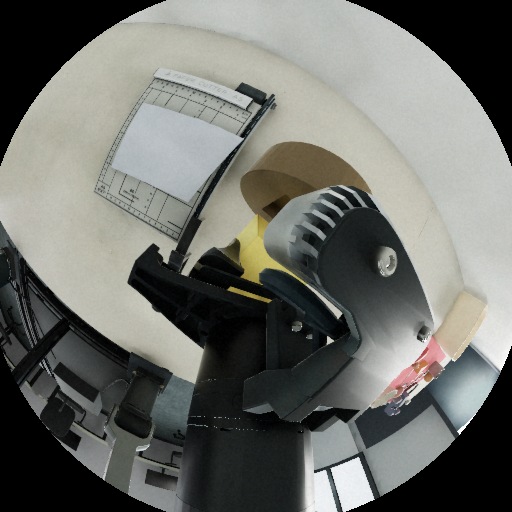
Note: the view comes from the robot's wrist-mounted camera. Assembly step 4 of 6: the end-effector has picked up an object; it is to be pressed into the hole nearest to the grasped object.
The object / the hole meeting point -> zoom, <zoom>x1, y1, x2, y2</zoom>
<zoom>200, 190, 340, 330</zoom>
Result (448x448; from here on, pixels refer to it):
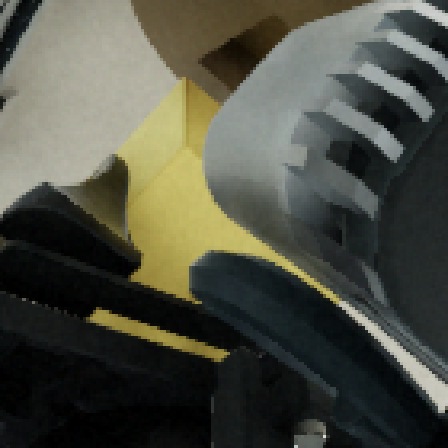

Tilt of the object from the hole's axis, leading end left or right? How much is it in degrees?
right, 10 degrees

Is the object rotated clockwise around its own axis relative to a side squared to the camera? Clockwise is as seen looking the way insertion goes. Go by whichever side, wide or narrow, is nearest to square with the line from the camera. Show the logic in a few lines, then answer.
Across its leading end, its midline runs from [184, 103] to [336, 230]
Square to the camera, that would run from [190, 96] to [339, 246]
So it's rolled about 22° clockwise
Answer: yes

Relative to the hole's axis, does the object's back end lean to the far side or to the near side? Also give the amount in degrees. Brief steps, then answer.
If it were straight, the object would be seen about 74° from end-on
It's seen about 103° from end-on
Its back end leans 103 - 74 = 29° to the far side, so its leading end points to the near side
Answer: far side, 29 degrees

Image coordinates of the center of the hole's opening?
[307, 109]

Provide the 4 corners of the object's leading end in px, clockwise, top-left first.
[184, 74], [317, 187], [359, 286], [184, 144]

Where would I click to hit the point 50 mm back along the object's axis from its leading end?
[154, 280]

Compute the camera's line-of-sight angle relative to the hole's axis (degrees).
67 degrees

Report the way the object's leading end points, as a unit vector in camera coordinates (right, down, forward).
[0.65, -0.67, -0.37]

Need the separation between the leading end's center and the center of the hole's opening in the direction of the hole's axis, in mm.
22.6 mm

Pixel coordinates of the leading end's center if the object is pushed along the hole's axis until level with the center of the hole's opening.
[307, 109]

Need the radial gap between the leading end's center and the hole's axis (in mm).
0.2 mm
